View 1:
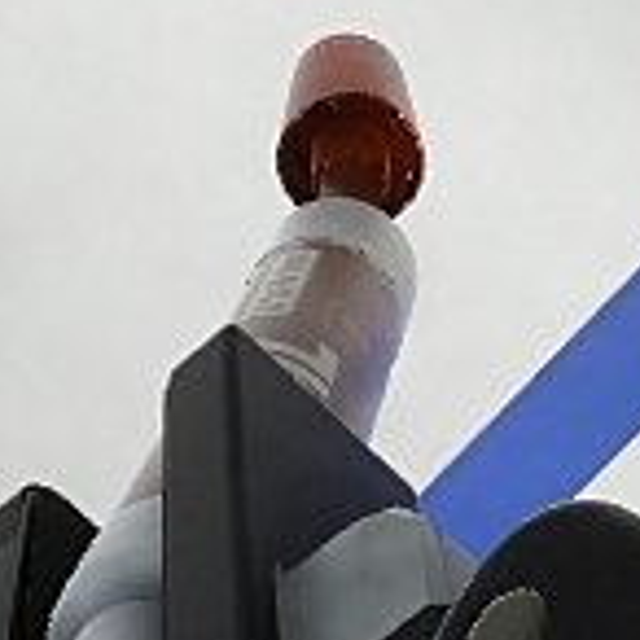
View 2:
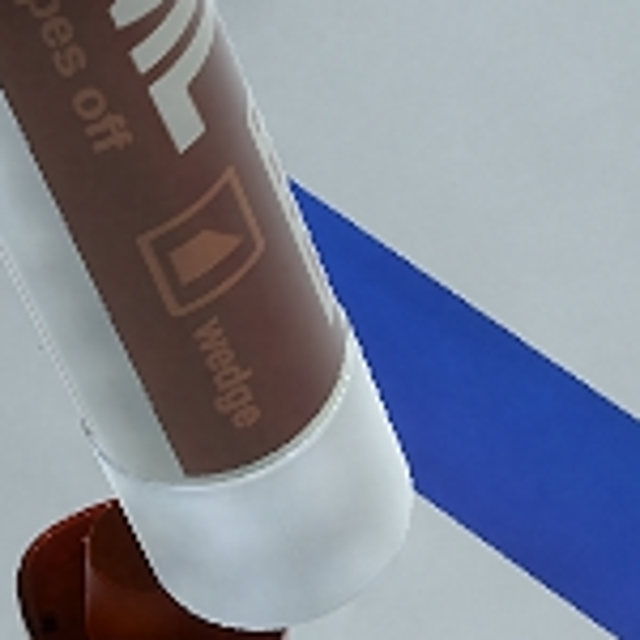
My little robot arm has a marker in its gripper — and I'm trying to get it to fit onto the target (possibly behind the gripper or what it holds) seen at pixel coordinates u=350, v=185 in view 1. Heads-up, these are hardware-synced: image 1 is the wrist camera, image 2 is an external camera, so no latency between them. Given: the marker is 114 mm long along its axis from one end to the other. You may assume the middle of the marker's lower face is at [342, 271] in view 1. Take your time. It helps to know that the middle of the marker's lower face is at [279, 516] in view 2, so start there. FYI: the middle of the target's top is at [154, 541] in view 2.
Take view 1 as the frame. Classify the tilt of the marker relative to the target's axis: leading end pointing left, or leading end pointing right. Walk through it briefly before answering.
Leading end at [342, 271]
30 mm back along its center line: [302, 361]
If it were straight, that would be at [344, 430]
The difference has a component of 40.5 px left
At about 9.96 px/mm, that's 40.5 / 9.96 = 4.1 mm
Its tail end leans asin(4.1 / 30) = 8° that way, so its leading end points right
Answer: Right
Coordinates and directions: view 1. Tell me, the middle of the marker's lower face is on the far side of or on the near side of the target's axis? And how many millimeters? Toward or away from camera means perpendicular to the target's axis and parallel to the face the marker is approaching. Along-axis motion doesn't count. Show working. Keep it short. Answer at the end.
View 1: leading end at [342, 271], target at [350, 185]
View 2: leading end at [279, 516], target at [154, 541]
Let g be the gap along the axis, d the offset away from view 1's camera, and s the offset to the right in view 1
s ≈ -1.2 mm
In view 1 it looks 9.8 mm out along the axis: 0.48 g + 0.88 d = 9.8
In view 2 it looks 1.4 mm out along the axis: 0.65 g - 0.12 d + 0.75 s = 1.4
Solving: g = 5.1 mm, d = 8.4 mm
Answer: 8.4 mm to the far side
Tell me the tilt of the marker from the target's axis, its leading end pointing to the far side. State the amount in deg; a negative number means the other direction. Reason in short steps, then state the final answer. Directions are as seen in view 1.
Leading end at [342, 271]
30 mm back along its center line: [302, 361]
If it were straight, that would be at [344, 430]
The difference has a component of 60.0 px to the near side
At about 8.6 px/mm, that's 60.0 / 8.6 = 7.0 mm
Its tail end leans asin(7.0 / 30) = 13° that way, so its leading end points to the far side
Answer: 13
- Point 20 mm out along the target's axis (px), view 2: [147, 334]
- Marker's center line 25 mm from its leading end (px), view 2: [177, 289]
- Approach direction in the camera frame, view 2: [0.08, 0.70, 0.70]
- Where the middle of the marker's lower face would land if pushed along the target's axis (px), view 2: [279, 566]
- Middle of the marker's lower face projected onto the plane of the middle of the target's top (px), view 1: [342, 248]
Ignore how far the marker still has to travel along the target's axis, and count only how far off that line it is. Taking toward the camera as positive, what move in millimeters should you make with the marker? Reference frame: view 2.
-2.3 mm
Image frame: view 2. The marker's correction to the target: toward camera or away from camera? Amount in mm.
Away from camera, 2.3 mm.
